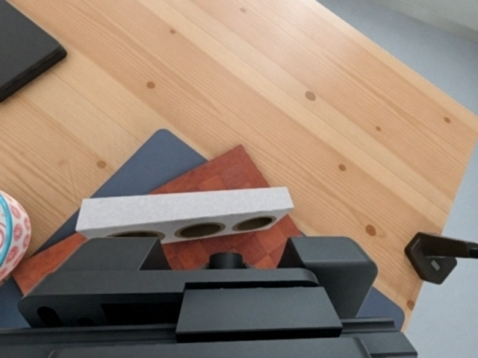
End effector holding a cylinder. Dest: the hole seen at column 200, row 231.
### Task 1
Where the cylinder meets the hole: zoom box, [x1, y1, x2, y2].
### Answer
[120, 180, 270, 330]
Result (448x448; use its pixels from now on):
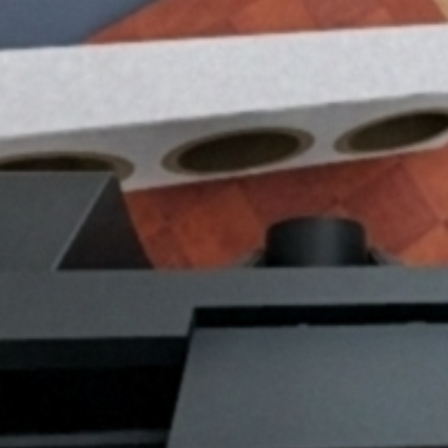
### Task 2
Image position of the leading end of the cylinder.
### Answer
[316, 231]
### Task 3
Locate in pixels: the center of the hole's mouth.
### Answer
[240, 153]
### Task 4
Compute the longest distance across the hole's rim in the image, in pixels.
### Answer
126 px
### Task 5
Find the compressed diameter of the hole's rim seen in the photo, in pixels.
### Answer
34 px
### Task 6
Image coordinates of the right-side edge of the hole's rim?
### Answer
[300, 143]
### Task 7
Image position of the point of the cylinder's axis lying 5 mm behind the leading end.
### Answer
[316, 250]
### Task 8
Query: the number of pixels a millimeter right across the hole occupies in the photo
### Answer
3.6
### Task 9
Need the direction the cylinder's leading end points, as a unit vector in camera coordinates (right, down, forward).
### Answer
[-0.03, -0.78, 0.63]
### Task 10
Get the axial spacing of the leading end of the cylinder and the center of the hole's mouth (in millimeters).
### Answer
23.2 mm
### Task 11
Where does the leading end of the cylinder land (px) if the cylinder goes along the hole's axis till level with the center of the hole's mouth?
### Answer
[304, 150]
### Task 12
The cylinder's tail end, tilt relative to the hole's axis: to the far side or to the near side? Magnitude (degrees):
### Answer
near side, 8 deg
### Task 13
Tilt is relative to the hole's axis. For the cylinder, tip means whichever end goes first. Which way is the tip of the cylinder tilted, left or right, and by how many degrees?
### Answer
Right, 10 degrees
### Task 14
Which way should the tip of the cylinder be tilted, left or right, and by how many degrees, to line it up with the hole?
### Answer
Left, 10 degrees
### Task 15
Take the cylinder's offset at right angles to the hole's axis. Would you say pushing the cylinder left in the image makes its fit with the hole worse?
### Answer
No
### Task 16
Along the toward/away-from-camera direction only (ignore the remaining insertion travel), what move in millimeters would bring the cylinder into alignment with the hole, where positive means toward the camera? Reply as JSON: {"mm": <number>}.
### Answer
{"mm": 8.4}
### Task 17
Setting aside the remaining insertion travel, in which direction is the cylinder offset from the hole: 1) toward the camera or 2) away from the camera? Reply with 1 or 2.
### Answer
2
